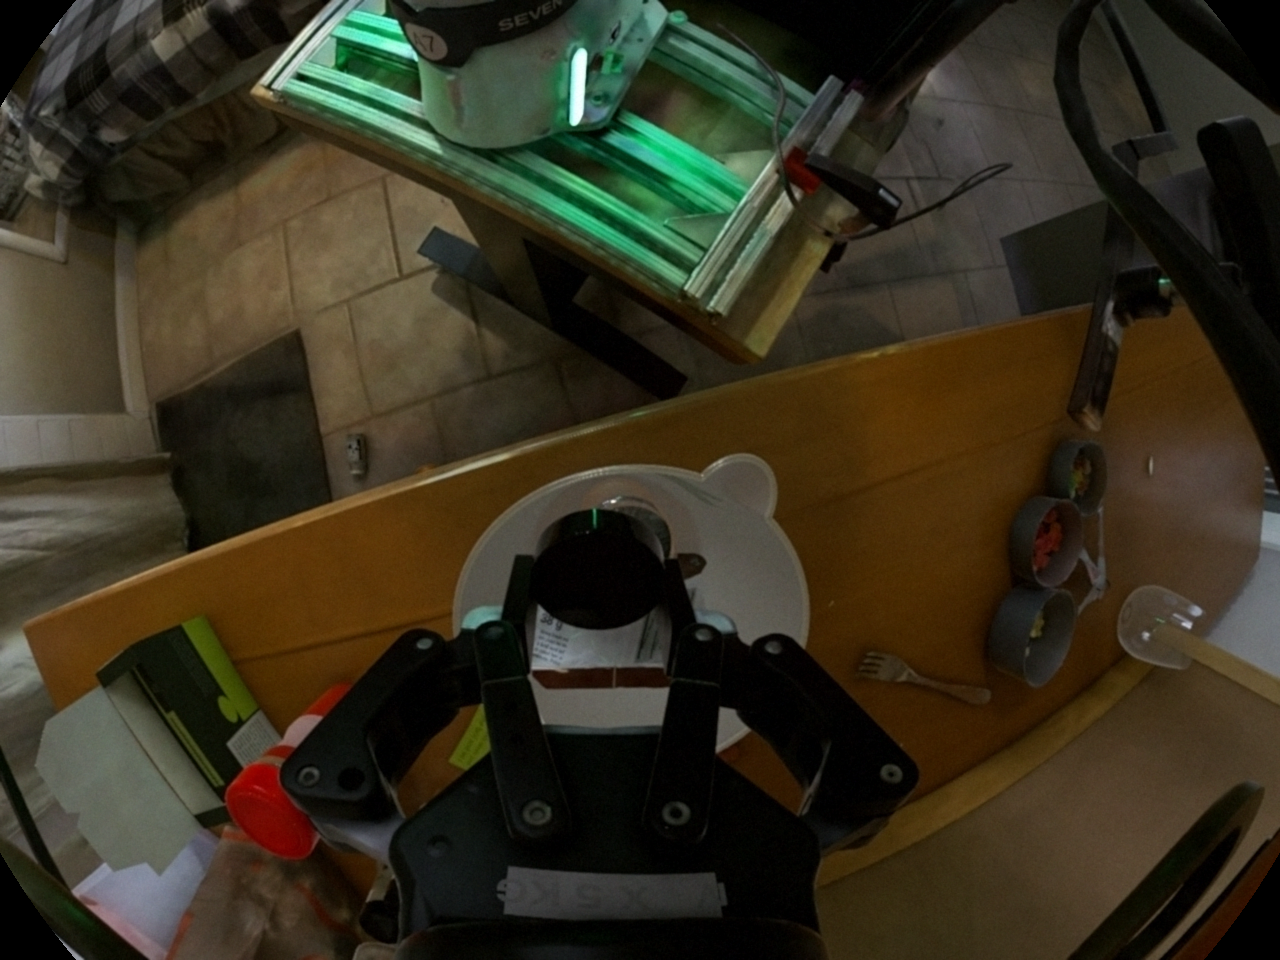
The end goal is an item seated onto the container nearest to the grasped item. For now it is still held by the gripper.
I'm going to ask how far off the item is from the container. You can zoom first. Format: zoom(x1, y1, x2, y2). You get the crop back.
zoom(460, 360, 780, 680)
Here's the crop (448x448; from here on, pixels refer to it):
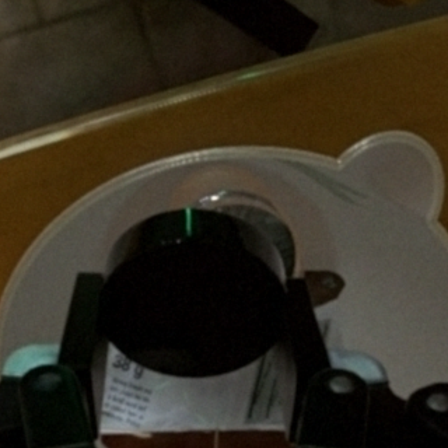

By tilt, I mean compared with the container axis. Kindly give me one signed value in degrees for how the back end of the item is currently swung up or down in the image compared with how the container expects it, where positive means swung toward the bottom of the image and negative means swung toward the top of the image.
+25°

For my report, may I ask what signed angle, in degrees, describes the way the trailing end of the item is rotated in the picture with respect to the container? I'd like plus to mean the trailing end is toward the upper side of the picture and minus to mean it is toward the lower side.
-25°

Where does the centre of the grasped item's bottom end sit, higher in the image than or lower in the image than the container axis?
higher

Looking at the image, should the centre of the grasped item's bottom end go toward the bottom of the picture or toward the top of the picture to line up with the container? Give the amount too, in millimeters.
down, 5.7 mm

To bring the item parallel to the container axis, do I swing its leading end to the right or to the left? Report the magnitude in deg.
left, 1°
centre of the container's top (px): (233, 260)
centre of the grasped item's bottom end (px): (193, 282)
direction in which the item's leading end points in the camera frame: [-0.07, -0.53, 0.85]
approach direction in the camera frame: [-0.10, -0.11, 0.99]

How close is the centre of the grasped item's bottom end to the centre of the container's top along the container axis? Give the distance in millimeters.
Hard to tell when looking along the axis: roughly 25 to 48 mm. A look from the side would help.
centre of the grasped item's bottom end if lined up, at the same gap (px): (245, 303)
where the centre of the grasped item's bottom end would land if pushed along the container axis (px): (190, 242)
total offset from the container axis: 14.1 mm
